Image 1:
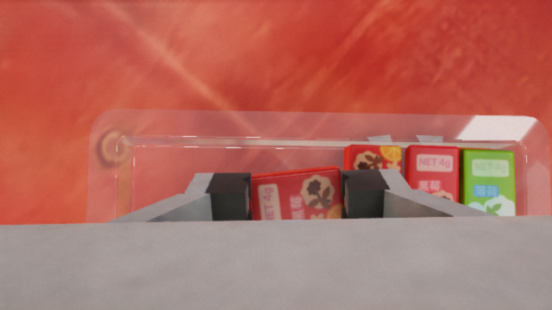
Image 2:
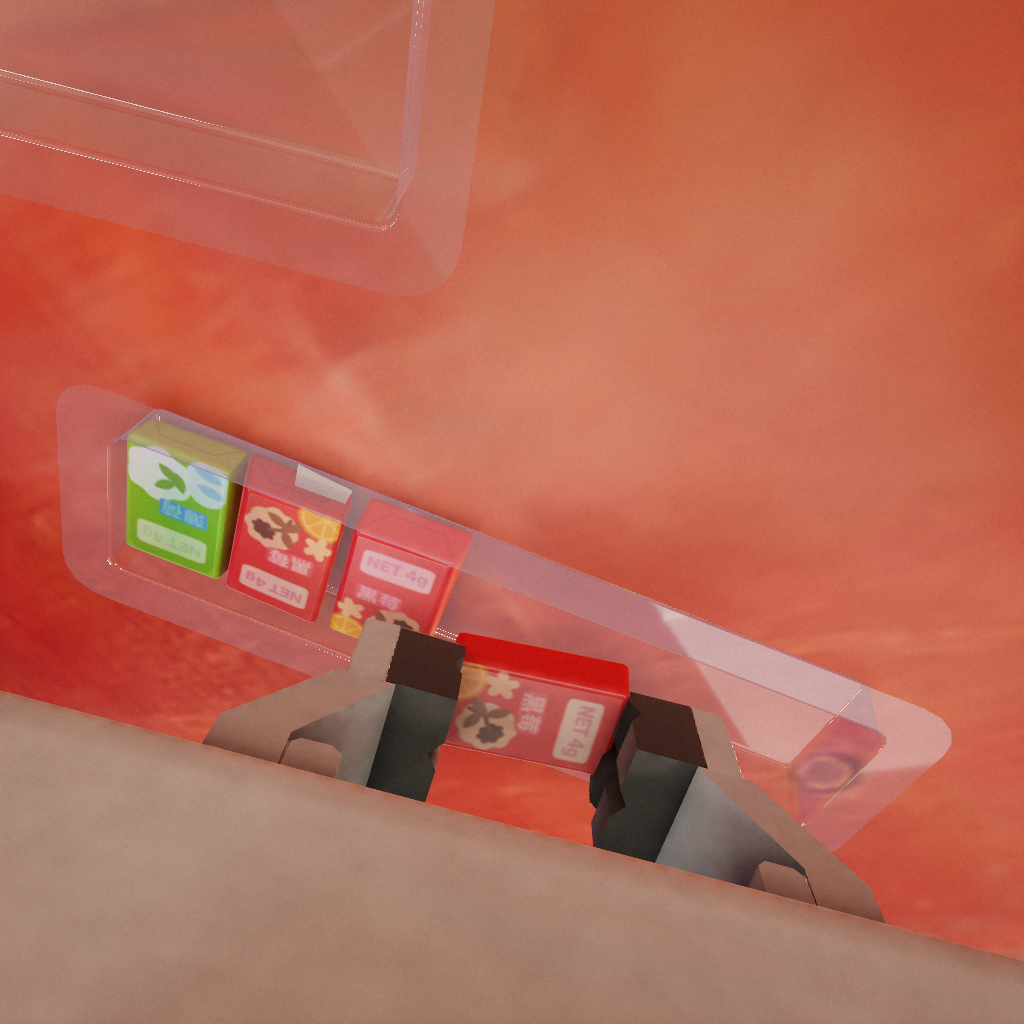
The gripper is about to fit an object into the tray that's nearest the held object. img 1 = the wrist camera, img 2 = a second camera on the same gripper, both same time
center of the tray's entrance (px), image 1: (326, 188)
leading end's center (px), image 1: (296, 198)
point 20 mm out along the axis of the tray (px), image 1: (341, 190)
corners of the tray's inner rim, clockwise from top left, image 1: (118, 136), (524, 143), (526, 238), (115, 237)
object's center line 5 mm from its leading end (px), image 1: (296, 202)
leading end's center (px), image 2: (533, 687)
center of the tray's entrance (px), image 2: (477, 646)
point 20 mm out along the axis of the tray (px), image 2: (440, 751)
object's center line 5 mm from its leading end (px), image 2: (531, 710)
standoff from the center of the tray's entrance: 6 mm
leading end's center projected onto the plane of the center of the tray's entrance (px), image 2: (541, 658)
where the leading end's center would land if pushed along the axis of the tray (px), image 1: (294, 197)
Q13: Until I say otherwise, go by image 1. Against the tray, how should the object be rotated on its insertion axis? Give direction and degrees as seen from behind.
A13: Clockwise 8°
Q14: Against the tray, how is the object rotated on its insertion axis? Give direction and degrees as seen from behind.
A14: Anticlockwise 8°
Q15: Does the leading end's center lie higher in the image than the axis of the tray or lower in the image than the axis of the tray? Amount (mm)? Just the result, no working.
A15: 3 mm lower
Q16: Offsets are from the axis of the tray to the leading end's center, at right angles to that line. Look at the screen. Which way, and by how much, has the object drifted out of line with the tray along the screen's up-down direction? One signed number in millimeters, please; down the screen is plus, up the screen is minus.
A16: +3 mm
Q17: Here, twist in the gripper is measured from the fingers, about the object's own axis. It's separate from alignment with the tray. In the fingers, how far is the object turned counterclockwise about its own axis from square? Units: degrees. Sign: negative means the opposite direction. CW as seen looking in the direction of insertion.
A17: 5
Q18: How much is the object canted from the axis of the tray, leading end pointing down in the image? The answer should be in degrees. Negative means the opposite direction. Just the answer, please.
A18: -11
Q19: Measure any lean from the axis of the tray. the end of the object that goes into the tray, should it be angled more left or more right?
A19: left
